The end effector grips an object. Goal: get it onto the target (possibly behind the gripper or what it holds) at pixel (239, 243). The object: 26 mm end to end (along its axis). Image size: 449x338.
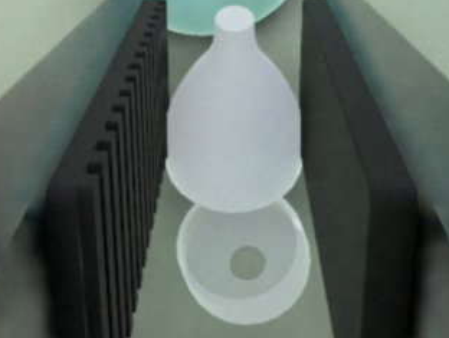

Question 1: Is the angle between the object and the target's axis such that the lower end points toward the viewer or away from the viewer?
Toward

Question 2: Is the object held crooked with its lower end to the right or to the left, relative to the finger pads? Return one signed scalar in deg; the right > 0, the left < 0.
0

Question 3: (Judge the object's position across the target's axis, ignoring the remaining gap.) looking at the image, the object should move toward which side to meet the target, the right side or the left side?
the left side

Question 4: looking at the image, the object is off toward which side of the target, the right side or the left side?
the right side

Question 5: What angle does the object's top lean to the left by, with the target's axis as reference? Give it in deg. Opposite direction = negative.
-12

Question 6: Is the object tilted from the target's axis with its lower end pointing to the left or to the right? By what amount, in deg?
12° left

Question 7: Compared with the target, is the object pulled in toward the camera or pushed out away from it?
Pushed out

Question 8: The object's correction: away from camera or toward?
Toward the camera.

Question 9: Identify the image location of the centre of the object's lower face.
(233, 157)

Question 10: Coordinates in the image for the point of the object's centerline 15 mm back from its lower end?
(234, 83)

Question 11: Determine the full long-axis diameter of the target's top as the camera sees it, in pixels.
130

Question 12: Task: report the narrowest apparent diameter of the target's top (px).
123

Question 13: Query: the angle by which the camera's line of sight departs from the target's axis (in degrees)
18

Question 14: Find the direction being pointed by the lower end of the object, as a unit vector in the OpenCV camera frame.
[0.01, 0.61, 0.79]

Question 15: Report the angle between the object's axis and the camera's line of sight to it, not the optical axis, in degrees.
39

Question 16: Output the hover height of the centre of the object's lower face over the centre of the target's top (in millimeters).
9.0

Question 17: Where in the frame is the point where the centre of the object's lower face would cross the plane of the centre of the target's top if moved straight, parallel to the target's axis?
(240, 180)
